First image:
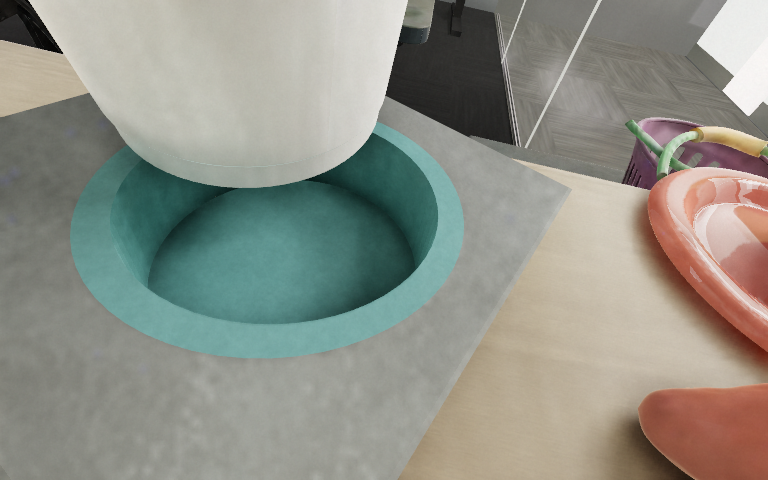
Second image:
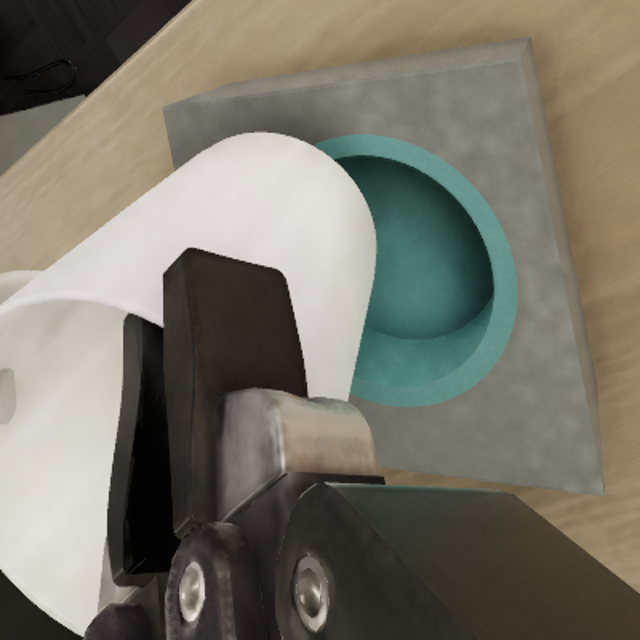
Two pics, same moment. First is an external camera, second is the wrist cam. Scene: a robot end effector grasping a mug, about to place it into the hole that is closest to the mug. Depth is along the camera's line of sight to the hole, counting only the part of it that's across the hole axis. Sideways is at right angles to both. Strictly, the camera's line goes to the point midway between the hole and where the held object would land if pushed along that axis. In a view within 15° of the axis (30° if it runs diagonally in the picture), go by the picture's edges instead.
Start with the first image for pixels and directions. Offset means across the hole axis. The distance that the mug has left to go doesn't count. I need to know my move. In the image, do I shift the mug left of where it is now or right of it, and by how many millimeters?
Right of it, 6.5 mm
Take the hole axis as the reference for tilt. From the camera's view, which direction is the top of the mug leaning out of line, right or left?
Left
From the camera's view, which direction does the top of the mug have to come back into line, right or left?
Right
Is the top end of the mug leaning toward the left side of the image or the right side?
Left side
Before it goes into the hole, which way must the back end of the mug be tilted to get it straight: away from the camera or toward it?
The back end must be tilted 9° away from the camera.
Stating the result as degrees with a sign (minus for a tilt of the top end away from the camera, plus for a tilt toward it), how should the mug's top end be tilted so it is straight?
-9°
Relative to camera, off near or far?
Far
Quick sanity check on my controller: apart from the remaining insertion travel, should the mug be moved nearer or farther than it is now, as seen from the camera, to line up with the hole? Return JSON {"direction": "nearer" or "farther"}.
{"direction": "nearer"}
